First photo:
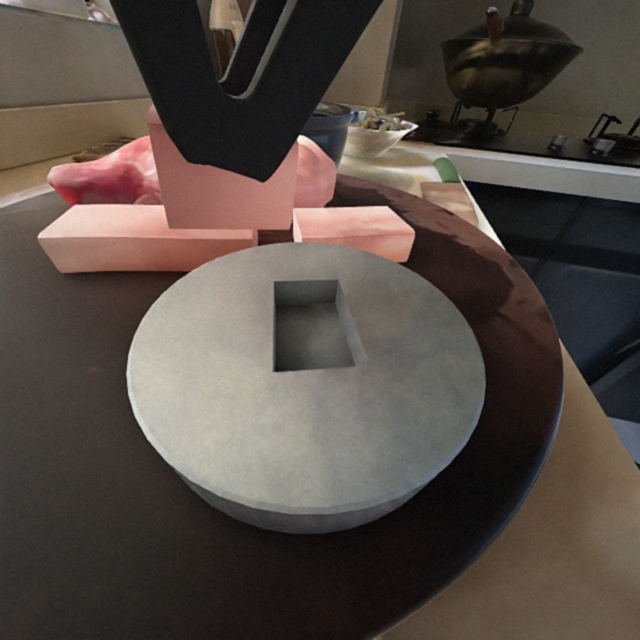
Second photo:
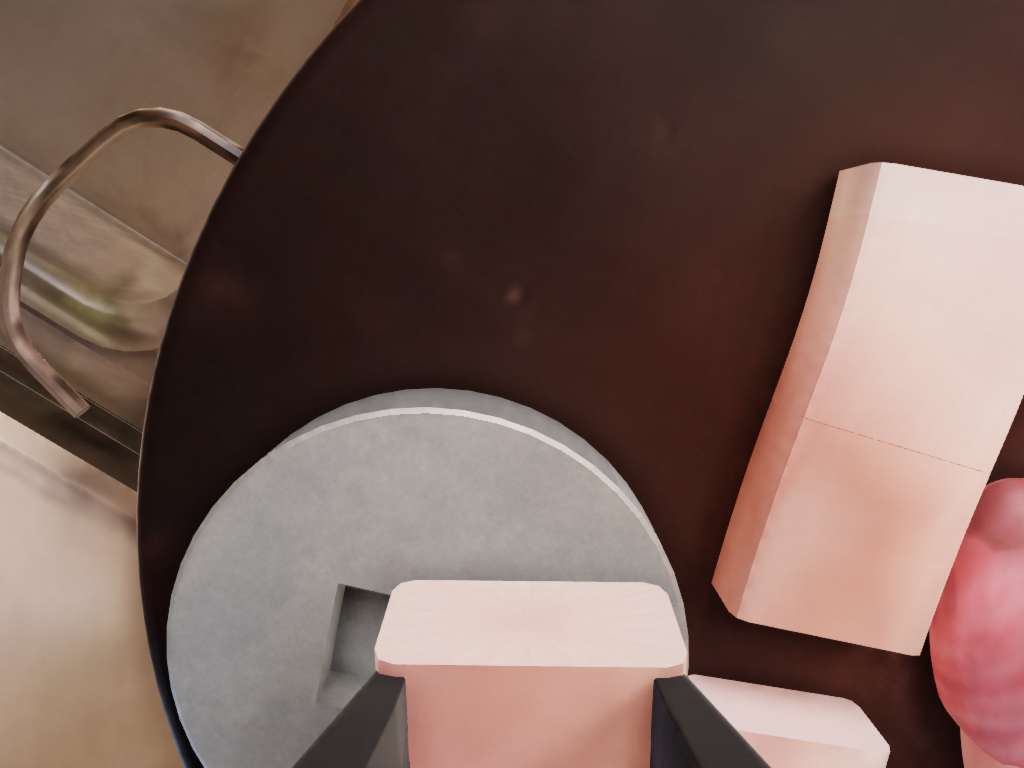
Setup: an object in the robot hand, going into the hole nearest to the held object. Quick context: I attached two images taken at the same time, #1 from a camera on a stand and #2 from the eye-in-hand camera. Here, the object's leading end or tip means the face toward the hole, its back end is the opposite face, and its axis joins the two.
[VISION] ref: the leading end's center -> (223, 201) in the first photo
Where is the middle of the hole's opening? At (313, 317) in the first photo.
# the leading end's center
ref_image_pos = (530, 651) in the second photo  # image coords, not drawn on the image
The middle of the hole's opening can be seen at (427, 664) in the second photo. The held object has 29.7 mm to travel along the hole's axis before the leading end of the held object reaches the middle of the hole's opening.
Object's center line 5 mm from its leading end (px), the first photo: (222, 180)
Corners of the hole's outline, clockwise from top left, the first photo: (271, 281), (340, 279), (369, 365), (272, 372)
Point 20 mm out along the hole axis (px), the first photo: (316, 261)
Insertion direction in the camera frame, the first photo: [-0.06, 0.73, 0.68]
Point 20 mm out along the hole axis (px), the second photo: (413, 729)
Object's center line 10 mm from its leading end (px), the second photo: (530, 697)
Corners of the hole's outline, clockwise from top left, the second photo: (337, 583), (542, 624), (513, 741), (315, 702)
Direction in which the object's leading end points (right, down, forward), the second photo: [0.01, -0.29, 0.96]
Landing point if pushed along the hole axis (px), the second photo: (526, 568)
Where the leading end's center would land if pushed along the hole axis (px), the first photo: (239, 291)
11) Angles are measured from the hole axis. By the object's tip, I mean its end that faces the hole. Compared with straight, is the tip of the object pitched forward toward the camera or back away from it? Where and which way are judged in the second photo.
The tip is pitched forward toward the camera.
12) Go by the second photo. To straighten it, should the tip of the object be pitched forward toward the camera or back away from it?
The tip should be pitched back away from the camera.
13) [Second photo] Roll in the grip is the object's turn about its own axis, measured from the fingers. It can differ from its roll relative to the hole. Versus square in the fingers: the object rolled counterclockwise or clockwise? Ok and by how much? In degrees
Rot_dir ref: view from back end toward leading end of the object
Counterclockwise, 1°
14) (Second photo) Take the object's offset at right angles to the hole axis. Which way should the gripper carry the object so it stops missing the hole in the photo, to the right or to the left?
It should carry it to the left.
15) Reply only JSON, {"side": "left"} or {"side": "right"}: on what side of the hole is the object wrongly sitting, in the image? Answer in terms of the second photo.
{"side": "right"}
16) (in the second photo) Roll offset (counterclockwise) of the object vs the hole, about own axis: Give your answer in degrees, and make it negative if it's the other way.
+13
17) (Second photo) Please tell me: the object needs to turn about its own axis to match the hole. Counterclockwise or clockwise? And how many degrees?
Clockwise, 13°
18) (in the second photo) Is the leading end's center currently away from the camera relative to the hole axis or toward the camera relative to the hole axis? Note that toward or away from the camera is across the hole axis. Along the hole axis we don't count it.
Toward
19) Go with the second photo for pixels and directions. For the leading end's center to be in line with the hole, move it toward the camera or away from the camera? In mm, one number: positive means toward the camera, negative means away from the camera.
-21.6
